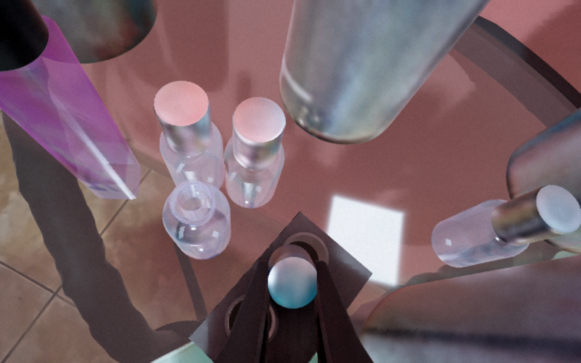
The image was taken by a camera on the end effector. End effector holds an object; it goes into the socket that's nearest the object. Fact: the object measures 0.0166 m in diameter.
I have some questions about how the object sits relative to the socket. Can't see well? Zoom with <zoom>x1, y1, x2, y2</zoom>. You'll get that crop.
<zoom>230, 210, 350, 330</zoom>
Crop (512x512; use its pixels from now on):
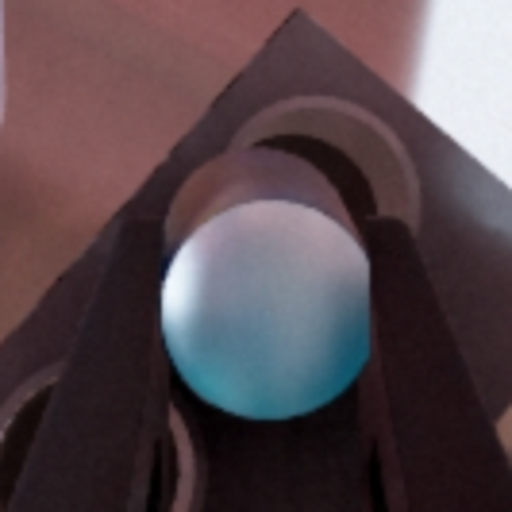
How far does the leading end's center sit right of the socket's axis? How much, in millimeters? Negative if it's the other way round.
-6.5
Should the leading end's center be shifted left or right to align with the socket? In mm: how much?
right, 6.5 mm
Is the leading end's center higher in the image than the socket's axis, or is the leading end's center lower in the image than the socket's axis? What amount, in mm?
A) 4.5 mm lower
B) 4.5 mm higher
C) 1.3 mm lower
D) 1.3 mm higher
A
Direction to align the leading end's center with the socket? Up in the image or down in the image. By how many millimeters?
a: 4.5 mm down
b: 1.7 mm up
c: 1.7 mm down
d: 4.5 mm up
d
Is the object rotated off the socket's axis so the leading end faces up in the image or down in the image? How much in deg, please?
up, 20.5°
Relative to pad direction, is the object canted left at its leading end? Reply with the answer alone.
yes
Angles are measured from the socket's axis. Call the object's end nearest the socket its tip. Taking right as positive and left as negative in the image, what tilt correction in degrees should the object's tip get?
-5.3°
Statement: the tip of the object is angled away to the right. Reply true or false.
true
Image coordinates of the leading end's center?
(257, 241)
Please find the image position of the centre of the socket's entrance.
(318, 199)
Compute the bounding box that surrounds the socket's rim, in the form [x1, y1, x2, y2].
[226, 107, 410, 295]
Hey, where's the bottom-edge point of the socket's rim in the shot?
(320, 295)
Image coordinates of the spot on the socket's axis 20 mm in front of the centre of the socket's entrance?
(364, 161)
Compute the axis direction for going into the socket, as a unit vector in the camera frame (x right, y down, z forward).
[-0.15, 0.35, 0.93]
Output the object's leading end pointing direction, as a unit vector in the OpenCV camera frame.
[-0.05, 0.00, 1.00]
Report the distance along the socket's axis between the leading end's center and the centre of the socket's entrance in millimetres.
Unclear when looking along the axis: probably 0 to 16 mm. A look from the side would help.
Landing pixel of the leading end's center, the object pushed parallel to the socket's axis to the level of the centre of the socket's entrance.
(250, 247)
